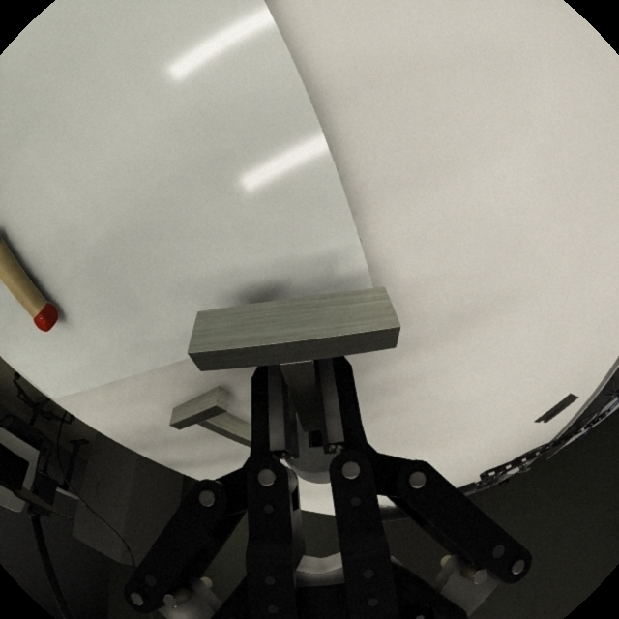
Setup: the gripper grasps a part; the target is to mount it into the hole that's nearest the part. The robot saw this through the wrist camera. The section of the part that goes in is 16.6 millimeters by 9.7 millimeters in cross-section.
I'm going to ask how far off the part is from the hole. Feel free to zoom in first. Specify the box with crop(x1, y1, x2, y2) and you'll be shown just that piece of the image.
crop(240, 320, 400, 480)
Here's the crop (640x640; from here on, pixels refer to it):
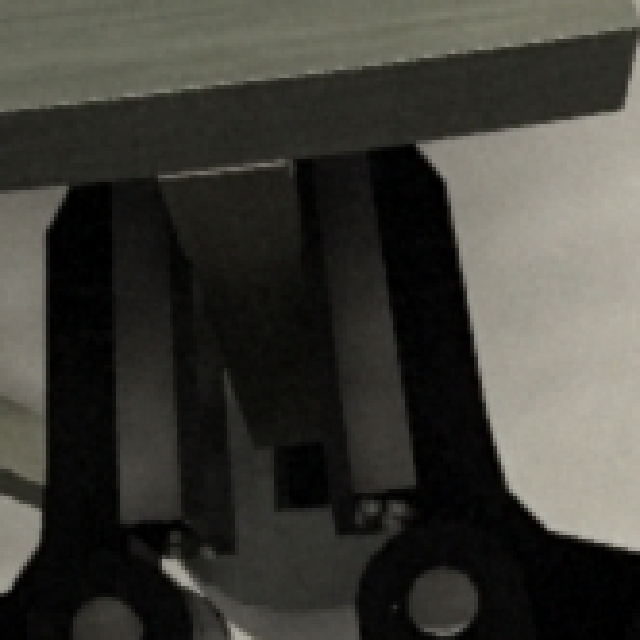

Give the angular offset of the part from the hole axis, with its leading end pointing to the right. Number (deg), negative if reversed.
-1

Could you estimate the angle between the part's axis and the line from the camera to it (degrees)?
23 degrees

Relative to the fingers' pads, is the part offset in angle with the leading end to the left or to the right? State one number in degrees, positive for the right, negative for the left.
1

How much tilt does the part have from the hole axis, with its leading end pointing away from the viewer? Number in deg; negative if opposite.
4

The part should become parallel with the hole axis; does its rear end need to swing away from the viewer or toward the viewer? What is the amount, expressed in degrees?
away, 4 degrees

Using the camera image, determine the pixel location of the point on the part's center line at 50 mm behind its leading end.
(233, 153)

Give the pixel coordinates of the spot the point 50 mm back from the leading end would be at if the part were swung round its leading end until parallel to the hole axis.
(216, 121)

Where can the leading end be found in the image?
(289, 383)

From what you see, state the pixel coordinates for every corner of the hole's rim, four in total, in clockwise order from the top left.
(269, 395), (345, 387), (356, 503), (275, 511)

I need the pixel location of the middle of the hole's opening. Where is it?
(311, 448)

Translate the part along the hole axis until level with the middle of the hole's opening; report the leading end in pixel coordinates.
(310, 452)

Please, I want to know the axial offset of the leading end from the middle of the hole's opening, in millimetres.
22.2 mm

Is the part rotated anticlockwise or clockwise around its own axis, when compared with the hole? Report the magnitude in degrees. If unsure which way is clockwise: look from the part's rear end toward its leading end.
anticlockwise, 2 degrees

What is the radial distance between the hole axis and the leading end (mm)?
0.7 mm
